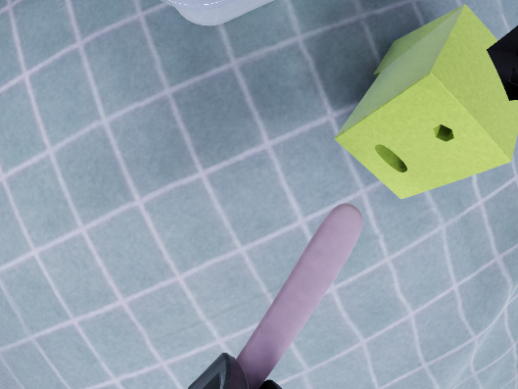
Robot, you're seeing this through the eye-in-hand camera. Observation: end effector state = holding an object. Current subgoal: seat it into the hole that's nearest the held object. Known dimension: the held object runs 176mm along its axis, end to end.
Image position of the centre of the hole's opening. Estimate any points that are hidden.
(391,158)
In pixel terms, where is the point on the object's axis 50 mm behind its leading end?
(286,313)
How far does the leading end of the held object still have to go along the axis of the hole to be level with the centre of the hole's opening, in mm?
29.4 mm
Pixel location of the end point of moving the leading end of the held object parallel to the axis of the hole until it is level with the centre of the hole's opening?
(385,155)
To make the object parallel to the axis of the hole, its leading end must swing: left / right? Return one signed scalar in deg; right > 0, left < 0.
-1
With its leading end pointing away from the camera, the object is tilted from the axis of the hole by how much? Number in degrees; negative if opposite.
0
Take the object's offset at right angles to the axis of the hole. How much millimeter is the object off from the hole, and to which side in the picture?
3.1 mm to the left
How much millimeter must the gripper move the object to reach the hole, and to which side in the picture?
3.1 mm to the right
